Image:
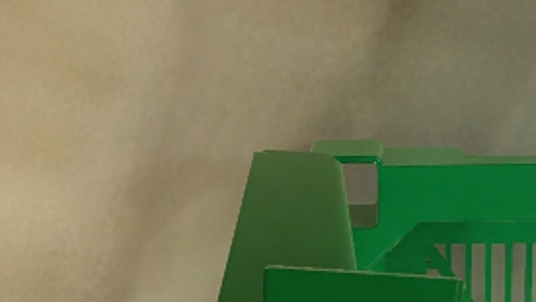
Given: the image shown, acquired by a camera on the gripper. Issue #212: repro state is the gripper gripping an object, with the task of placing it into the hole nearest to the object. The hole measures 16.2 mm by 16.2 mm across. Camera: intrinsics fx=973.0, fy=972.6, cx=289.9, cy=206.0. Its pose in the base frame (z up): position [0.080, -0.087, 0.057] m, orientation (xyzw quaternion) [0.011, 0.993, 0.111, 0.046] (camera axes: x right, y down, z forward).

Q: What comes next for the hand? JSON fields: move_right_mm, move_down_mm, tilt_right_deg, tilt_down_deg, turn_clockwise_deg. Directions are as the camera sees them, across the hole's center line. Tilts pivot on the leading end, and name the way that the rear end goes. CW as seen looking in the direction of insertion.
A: {"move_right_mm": 10.3, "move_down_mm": 4.7, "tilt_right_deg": -4, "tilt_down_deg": -3, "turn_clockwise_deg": -6}
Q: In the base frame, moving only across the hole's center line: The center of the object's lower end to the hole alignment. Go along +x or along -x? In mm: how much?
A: -x, 10 mm
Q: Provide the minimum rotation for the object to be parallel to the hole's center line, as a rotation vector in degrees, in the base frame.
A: [3, 4, 0]
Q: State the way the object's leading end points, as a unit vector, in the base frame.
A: [0.07, -0.05, -1.00]
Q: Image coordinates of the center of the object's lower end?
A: (296,184)
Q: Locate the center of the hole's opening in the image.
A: (343,195)
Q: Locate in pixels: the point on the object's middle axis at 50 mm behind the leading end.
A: (293,255)
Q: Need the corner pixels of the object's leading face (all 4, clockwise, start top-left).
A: (264,149), (333,153), (328,220), (260,215)
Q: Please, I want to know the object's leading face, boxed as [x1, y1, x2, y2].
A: [260, 149, 333, 220]
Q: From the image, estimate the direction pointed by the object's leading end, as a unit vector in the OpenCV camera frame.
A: [0.02, -0.27, 0.96]
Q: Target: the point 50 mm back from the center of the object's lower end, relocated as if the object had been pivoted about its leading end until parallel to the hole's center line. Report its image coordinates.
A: (273,241)
